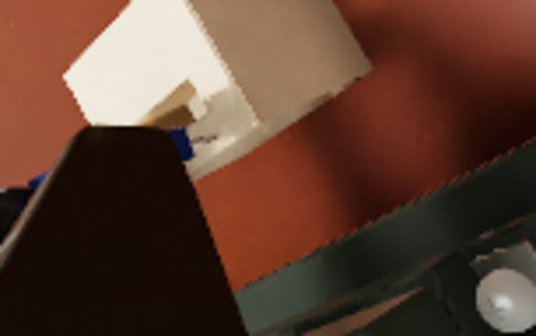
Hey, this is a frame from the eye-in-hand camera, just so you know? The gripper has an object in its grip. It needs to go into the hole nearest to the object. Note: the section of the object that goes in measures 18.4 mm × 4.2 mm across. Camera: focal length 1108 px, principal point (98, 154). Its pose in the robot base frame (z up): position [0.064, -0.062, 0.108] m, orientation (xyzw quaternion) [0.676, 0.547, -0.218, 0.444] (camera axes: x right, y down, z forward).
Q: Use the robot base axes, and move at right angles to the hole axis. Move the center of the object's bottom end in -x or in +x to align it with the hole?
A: -x
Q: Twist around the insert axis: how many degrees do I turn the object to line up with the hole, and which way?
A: 7°, counterclockwise
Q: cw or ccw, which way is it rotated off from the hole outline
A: cw
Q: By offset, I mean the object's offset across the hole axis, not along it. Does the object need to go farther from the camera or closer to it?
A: Farther from the camera, by 5.9 mm.
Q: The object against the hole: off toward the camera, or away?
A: toward the camera
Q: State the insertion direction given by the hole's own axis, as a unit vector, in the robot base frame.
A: [0.00, 0.00, -1.00]
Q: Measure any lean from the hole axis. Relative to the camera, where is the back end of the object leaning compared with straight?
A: Toward the camera
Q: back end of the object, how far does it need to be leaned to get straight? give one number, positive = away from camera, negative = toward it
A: +6°
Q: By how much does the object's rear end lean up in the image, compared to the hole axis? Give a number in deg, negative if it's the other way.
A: +8
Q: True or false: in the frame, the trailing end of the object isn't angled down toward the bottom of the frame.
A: True
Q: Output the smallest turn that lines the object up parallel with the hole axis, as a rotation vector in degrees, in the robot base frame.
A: [4, 9, 0]
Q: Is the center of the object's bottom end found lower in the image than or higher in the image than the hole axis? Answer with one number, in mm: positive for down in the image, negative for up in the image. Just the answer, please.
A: +4.7
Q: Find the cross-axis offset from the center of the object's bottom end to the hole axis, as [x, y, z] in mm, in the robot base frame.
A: [-3.2, -6.8, 0.0]
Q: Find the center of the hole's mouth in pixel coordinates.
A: (164, 121)
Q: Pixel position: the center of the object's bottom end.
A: (190, 148)
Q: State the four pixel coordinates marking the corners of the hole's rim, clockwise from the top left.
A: (125, 130), (188, 77), (208, 111), (143, 161)
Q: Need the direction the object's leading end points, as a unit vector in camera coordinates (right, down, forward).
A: [0.78, -0.21, 0.59]
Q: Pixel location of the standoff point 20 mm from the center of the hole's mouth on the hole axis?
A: (47, 175)
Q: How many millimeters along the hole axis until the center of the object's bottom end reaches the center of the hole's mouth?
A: 2.2 mm
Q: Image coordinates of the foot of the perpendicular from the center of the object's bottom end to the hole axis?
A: (152, 127)
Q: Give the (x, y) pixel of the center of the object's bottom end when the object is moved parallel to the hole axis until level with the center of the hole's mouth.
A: (202, 142)
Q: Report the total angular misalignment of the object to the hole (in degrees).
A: 10°
